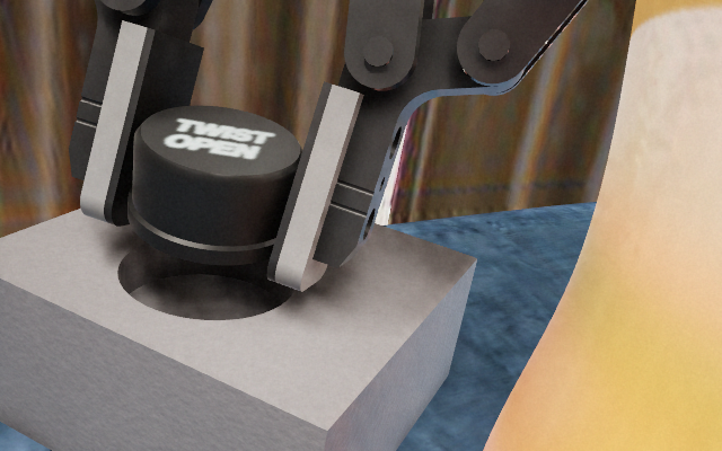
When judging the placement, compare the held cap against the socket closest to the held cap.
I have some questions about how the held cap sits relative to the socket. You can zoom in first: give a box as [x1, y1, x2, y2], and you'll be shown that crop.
[40, 10, 390, 360]
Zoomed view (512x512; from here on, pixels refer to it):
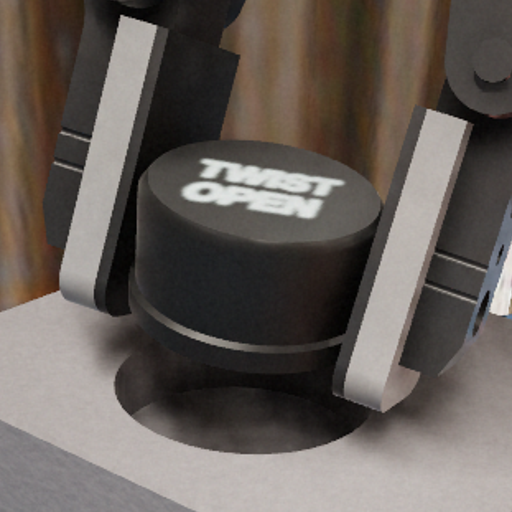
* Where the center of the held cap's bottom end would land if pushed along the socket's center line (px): (249, 385)
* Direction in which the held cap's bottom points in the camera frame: [-0.20, 0.84, 0.49]
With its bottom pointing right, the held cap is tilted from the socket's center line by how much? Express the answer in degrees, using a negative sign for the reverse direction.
-2
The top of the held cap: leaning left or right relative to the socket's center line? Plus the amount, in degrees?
Right, 2 degrees
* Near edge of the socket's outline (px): (242, 454)
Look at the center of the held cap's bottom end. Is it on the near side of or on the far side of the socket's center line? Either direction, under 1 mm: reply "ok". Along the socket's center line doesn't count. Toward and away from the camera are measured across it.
ok
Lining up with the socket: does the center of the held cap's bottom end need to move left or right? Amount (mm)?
Left, 0.2 mm
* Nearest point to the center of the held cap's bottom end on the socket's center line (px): (254, 302)
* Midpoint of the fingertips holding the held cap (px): (257, 301)
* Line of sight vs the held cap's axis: 59 degrees
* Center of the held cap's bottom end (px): (256, 303)
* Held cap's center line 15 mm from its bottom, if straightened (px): (265, 196)
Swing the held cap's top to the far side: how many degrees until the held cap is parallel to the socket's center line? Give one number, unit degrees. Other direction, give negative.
7
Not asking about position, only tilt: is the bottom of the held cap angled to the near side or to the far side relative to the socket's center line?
Far side
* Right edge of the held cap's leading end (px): (377, 316)
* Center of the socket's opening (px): (248, 385)
